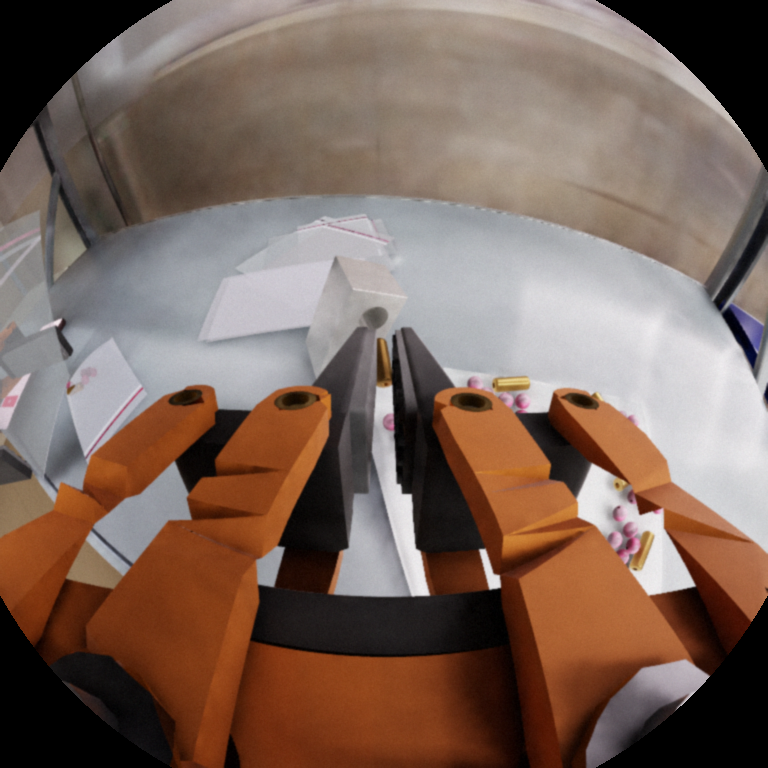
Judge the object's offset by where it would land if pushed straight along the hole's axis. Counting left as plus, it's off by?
3 mm
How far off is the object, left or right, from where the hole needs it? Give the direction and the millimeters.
3 mm left
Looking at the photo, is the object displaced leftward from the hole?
Yes
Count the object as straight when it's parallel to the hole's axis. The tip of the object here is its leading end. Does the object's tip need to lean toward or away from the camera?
It needs to lean away from the camera.
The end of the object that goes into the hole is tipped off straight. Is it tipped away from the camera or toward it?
toward
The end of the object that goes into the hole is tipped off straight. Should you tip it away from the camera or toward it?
away
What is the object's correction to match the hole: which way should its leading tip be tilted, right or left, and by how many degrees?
Left, 13.9 degrees
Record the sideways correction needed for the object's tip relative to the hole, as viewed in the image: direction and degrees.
Left, 13.9°
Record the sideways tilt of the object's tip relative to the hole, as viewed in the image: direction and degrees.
Right, 13.9°
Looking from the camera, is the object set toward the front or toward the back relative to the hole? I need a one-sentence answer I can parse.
It is set toward the back.
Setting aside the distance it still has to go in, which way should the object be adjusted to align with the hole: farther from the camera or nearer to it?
Nearer
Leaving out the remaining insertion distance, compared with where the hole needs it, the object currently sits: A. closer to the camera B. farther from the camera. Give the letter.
B
